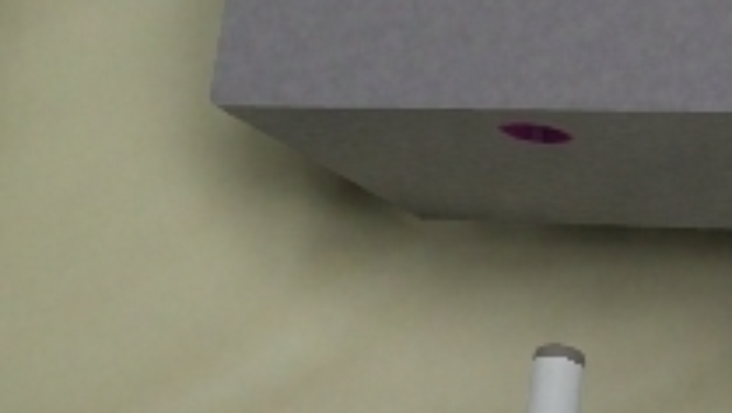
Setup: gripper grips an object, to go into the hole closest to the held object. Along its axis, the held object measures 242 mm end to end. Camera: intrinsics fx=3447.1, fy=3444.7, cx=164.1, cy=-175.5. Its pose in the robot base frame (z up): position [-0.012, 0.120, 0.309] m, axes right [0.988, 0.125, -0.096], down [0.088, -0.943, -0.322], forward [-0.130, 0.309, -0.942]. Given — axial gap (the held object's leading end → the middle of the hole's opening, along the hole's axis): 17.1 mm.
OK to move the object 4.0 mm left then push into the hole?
Not yet. Swing the object's tail end 11° away from the camera, pivoting on its leading end. Then make that move, and slide it straight in.
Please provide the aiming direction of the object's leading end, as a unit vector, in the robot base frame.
[0.03, 0.98, -0.18]
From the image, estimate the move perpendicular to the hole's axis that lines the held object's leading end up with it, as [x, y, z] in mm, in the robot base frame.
[-4.0, 0.1, 0.0]
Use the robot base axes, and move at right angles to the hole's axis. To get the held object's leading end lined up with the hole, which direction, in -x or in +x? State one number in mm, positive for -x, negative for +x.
4.0
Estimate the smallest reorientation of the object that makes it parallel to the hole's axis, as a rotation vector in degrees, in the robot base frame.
[11, 0, 0]
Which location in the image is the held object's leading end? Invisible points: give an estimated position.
(560, 352)
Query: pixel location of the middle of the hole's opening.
(536, 133)
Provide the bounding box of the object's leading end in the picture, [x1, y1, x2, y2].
[534, 342, 586, 361]
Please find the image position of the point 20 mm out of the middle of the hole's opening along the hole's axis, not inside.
(504, 380)
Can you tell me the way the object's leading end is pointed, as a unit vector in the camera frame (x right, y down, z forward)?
[0.17, -0.86, 0.47]
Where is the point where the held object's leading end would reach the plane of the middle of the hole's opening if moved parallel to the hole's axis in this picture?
(586, 140)
